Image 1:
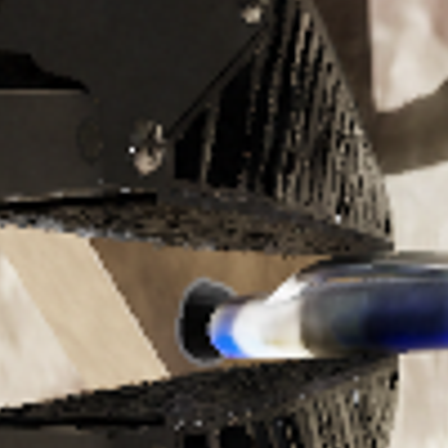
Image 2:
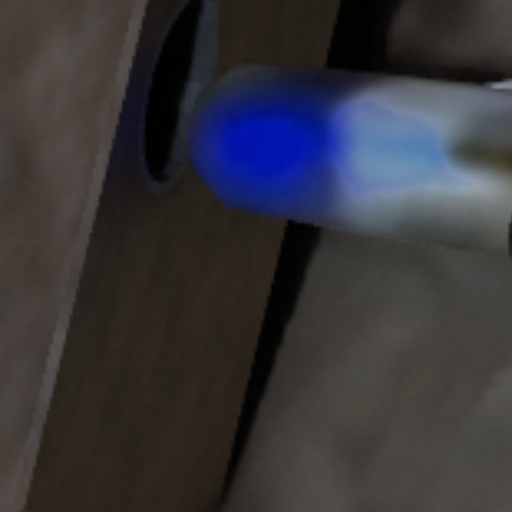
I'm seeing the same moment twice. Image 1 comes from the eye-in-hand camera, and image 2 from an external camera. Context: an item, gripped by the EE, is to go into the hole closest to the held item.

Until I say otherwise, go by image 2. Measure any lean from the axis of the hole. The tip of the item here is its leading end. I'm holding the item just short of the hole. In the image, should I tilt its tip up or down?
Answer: Up

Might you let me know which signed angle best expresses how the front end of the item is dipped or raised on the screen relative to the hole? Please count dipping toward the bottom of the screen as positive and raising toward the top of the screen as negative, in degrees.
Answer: +4.6°

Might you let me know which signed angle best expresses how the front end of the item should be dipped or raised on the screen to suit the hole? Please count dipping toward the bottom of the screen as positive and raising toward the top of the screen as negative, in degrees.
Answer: -4.6°

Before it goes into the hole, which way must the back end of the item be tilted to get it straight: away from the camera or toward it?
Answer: The back end must be tilted 5.7° away from the camera.

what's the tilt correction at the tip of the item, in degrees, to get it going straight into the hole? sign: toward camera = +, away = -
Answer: +5.7°

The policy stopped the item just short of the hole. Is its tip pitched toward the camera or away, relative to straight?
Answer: Its tip is pitched away from the camera.

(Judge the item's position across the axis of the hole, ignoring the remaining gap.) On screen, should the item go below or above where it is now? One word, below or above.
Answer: above

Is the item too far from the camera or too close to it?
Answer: Too far from the camera, by 1.7 mm.

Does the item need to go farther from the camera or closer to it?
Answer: Closer to the camera, by 1.7 mm.

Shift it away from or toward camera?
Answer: Toward
